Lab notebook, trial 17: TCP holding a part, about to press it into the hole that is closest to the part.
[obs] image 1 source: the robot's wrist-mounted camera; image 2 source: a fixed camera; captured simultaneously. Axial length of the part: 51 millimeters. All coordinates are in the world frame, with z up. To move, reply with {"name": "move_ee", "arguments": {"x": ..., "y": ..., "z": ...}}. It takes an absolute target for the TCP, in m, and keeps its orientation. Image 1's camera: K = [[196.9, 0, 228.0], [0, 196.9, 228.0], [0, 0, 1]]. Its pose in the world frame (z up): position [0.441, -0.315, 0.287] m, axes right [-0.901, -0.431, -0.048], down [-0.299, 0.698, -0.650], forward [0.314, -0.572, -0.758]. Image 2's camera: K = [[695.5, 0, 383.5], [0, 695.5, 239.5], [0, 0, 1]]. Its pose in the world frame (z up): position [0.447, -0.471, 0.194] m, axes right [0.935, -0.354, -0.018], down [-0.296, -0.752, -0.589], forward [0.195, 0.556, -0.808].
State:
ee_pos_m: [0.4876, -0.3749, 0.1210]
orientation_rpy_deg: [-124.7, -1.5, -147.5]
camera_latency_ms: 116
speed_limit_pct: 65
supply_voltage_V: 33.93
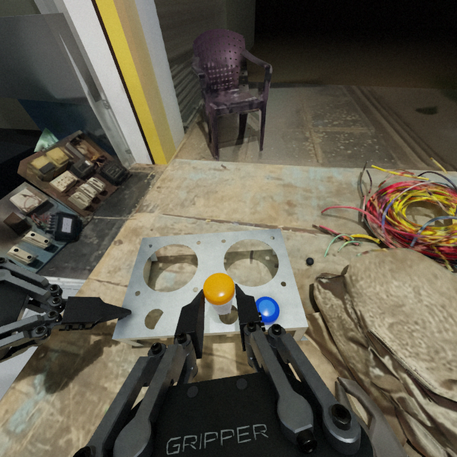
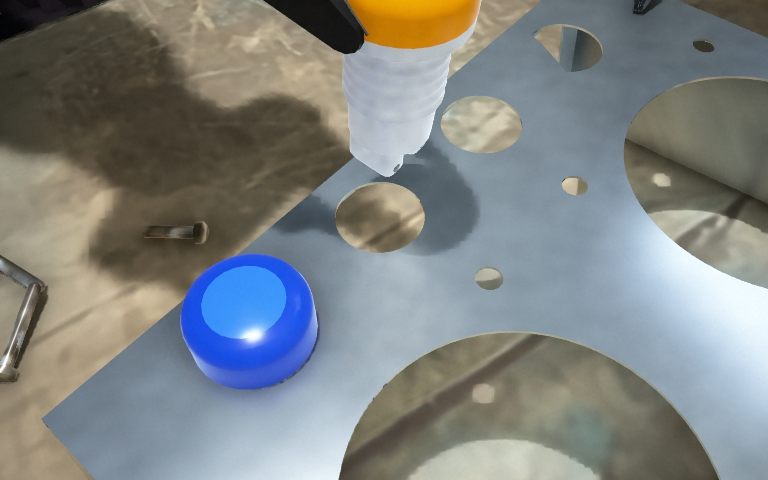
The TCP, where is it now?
[0.4876, -0.3749, 0.1210]
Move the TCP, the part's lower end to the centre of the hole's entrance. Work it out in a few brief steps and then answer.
Now at [0.4876, -0.3749, 0.1210]
Move by [-0.0033, -0.0028, -0.0183]
x: 0.4876 - 0.0033 = 0.4843
y: -0.3749 - 0.0028 = -0.3777
z: 0.1210 - 0.0183 = 0.1027
Answer: {"name": "move_ee", "arguments": {"x": 0.4843, "y": -0.3777, "z": 0.1027}}
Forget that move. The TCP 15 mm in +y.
{"name": "move_ee", "arguments": {"x": 0.4876, "y": -0.3599, "z": 0.1210}}
